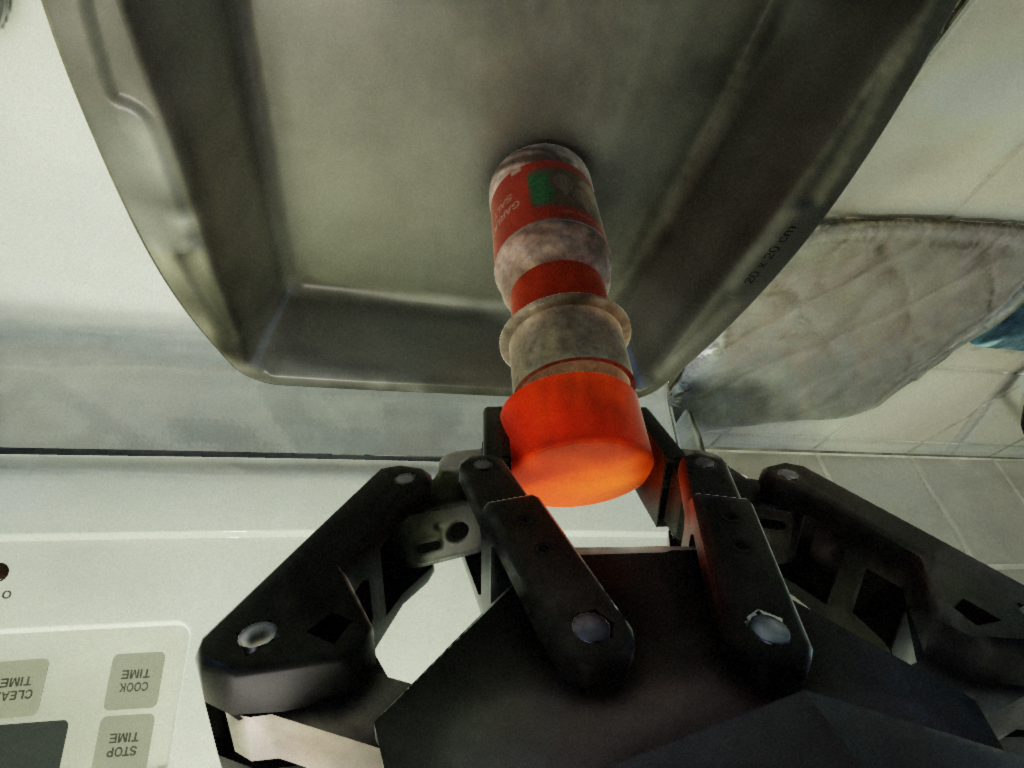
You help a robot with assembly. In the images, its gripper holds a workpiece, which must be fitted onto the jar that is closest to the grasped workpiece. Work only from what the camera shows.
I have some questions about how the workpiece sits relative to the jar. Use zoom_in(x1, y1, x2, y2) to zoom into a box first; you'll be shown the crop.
zoom_in(420, 290, 650, 520)
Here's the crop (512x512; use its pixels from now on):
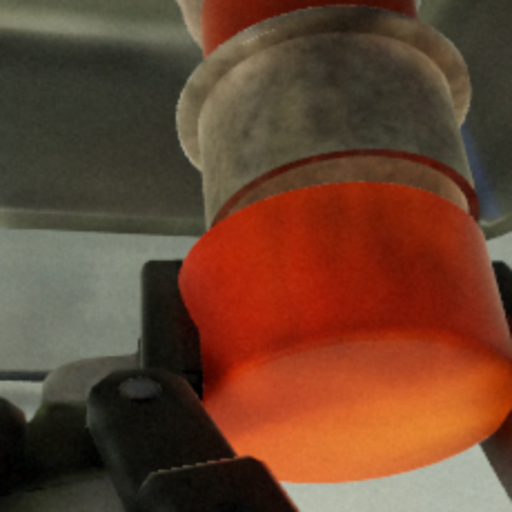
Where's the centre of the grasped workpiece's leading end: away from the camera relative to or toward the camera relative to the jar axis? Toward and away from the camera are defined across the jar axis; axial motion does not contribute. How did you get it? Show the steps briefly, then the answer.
Leading end at (331, 274), jar at (343, 235)
Gap along the axis ≈ 4.6 mm
Pushed straight on, it lands at (326, 247)
Its miss has a component of 9.1 px away from the camera
Scale that way ≈ 3.87 px/mm
Offset = 9.1 / 3.87 = 2.4 mm
=> away
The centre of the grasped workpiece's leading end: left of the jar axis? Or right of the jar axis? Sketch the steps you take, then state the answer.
Leading end at (331, 274), jar at (343, 235)
Gap along the axis ≈ 4.6 mm
Pushed straight on, it lands at (326, 247)
Its miss has a component of 18.6 px left
Scale that way ≈ 7.04 px/mm
Offset = 18.6 / 7.04 = 2.6 mm
=> left
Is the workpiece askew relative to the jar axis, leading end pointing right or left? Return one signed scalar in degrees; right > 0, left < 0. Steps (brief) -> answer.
Leading end at (331, 274)
20 mm back along its center line: (351, 402)
If it were straight, that would be at (353, 402)
The difference has a component of 1.4 px left
At about 7.67 px/mm, that's 1.4 / 7.67 = 0.2 mm
Its rear end leans asin(0.2 / 20) = 1° that way, so its leading end points right
=> 1
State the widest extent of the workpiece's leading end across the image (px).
311 px
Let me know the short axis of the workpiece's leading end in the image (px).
165 px
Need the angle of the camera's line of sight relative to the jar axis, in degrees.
56°
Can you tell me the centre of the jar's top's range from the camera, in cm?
16.3 cm
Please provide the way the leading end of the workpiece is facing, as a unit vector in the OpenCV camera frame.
[-0.07, -0.80, 0.59]
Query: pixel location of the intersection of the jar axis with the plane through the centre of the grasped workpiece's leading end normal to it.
(348, 262)
